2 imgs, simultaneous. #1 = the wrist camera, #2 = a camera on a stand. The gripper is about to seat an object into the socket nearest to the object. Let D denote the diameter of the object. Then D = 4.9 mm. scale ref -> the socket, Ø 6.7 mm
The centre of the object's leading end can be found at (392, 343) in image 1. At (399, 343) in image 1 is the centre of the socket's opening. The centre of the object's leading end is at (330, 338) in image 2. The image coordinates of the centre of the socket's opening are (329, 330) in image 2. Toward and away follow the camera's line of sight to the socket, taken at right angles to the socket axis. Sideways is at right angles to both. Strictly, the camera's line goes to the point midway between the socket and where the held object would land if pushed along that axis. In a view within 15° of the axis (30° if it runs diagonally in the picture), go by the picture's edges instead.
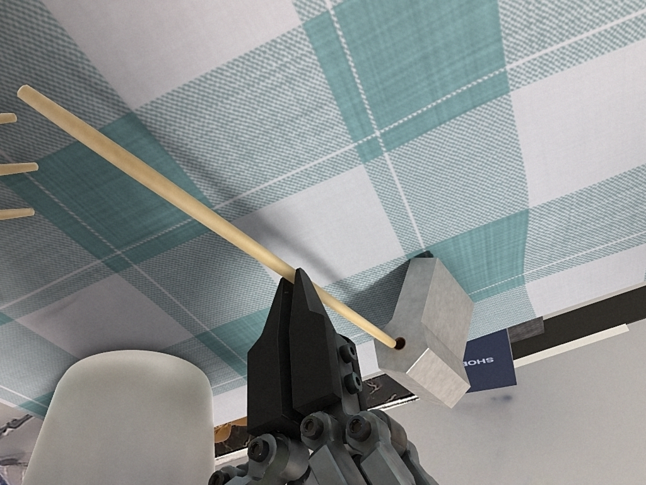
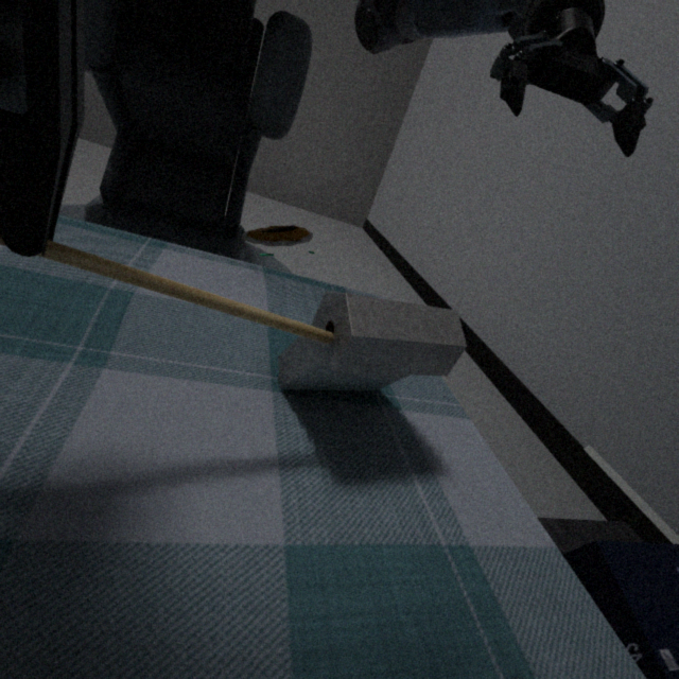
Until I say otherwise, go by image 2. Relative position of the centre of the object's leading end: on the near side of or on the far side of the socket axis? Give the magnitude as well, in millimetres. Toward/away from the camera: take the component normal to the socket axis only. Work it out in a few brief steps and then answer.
Image 2: leading end at (330, 338), socket at (329, 330)
Image 1: leading end at (392, 343), socket at (399, 343)
Let g be the gap along the axis, d the offset away from image 2's camera, and s the offset downward in image 2
s ≈ 3.4 mm
In image 2 it looks -0.8 mm out along the axis: 0.88 g + 0.48 d - 0.01 s = -0.8
In image 1 it looks 2.6 mm across the axis (down is positive): -1.0 d + 0.03 s = 2.6
Solving: g = 0.5 mm, d = -2.5 mm
=> 2.5 mm to the near side
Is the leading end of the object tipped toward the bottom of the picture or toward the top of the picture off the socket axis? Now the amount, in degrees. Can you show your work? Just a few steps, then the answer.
Leading end at (330, 338)
50 mm back along its center line: (207, 299)
If it were straight, that would be at (200, 327)
The difference has a component of 28.2 px toward the top of the picture
At about 3.01 px/mm, that's 28.2 / 3.01 = 9.4 mm
Its back end leans asin(9.4 / 50) = 11° that way, so its leading end points toward the bottom of the picture
=> 11° down
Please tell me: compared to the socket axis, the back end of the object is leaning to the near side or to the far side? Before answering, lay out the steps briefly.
If it were straight, the object would be seen about 61° from end-on
It's seen about 59° from end-on
Its back end leans 61 - 59 = 2° to the near side, so its leading end points to the far side
=> Near side
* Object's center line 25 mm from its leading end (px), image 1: (373, 331)
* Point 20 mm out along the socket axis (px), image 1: (381, 328)
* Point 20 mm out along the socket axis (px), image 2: (283, 325)
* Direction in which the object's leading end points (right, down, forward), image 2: [0.81, 0.26, 0.53]
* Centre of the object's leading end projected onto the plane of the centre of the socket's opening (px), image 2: (331, 338)
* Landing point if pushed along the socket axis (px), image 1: (392, 343)
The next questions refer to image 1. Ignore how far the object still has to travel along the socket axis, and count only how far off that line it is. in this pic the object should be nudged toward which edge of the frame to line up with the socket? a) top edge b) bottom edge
a
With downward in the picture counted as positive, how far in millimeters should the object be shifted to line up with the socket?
-2.5 mm
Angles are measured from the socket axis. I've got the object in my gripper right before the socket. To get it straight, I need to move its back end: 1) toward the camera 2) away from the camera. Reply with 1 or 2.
2
